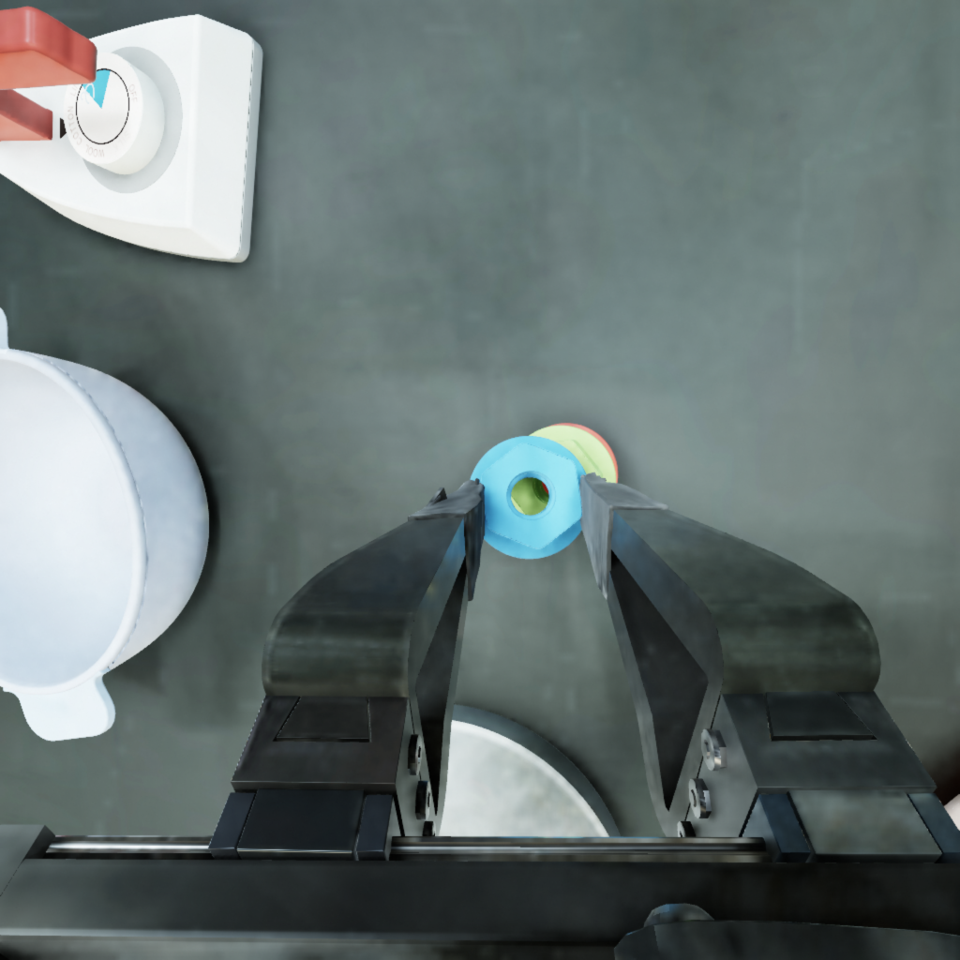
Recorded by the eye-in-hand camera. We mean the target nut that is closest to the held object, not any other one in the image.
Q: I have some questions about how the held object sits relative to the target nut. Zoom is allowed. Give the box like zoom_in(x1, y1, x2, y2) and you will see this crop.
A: zoom_in(420, 380, 640, 600)
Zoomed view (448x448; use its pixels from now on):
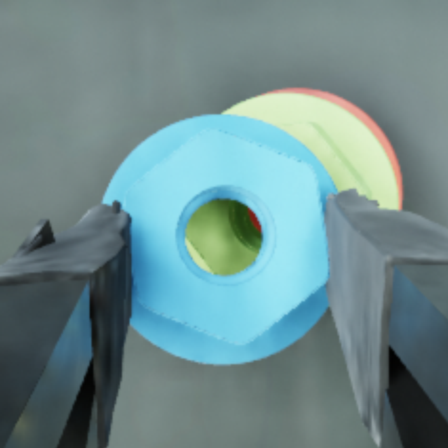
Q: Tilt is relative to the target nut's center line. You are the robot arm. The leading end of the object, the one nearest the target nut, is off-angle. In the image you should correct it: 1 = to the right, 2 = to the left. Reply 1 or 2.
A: 1
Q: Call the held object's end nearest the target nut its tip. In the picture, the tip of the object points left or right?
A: left
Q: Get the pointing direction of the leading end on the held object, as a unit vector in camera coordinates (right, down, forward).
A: [0.04, 0.06, 1.00]
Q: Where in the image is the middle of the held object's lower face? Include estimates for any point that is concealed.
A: [221, 238]
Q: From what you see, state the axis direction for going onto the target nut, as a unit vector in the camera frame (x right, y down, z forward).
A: [0.30, -0.10, 0.95]
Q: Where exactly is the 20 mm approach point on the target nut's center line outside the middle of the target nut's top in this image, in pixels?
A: [244, 230]
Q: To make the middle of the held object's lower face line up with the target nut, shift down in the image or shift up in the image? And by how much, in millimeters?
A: Up, 2.7 mm
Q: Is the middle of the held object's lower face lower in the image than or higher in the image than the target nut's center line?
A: Lower
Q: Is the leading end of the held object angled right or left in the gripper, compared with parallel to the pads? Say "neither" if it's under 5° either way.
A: neither
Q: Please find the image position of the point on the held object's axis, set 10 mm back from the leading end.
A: [225, 236]
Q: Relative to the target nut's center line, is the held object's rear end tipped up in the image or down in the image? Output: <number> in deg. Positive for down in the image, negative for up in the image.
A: -10
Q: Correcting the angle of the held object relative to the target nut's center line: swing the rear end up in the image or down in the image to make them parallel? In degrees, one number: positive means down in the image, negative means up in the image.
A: 10
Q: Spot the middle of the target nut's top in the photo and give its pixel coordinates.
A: [271, 213]
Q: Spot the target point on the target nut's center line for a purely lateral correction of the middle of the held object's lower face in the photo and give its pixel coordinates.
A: [259, 221]
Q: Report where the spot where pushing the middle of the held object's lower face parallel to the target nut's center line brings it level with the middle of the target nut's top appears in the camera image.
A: [235, 230]
